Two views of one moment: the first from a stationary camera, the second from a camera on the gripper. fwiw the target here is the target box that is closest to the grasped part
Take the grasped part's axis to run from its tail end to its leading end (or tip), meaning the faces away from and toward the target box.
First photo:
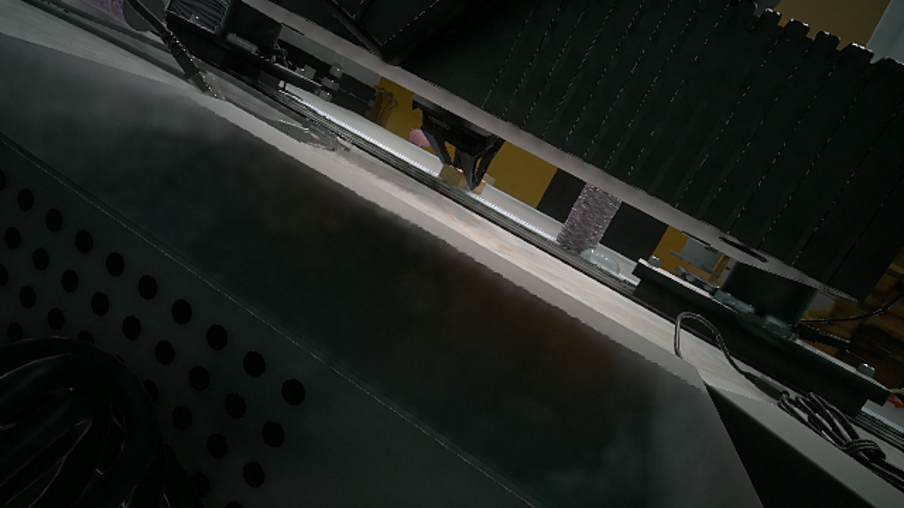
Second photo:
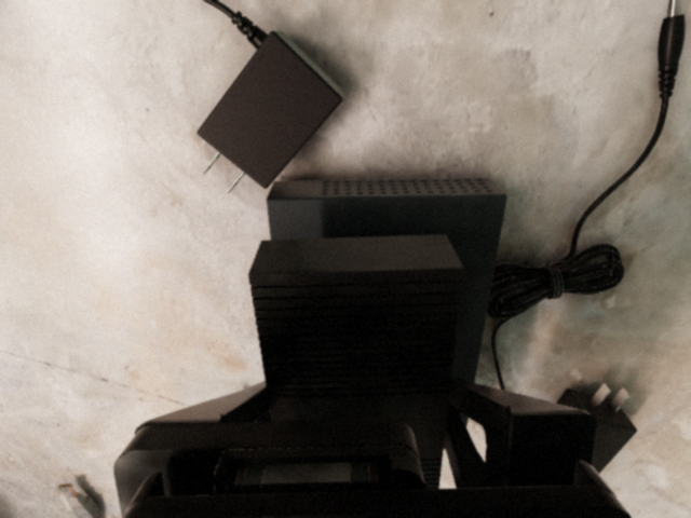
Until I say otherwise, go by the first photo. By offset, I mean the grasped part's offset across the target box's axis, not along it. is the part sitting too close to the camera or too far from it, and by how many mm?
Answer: too far from the camera, 10 mm
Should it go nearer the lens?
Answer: Yes
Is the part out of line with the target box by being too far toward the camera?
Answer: No
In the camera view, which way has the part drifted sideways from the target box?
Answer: To the right
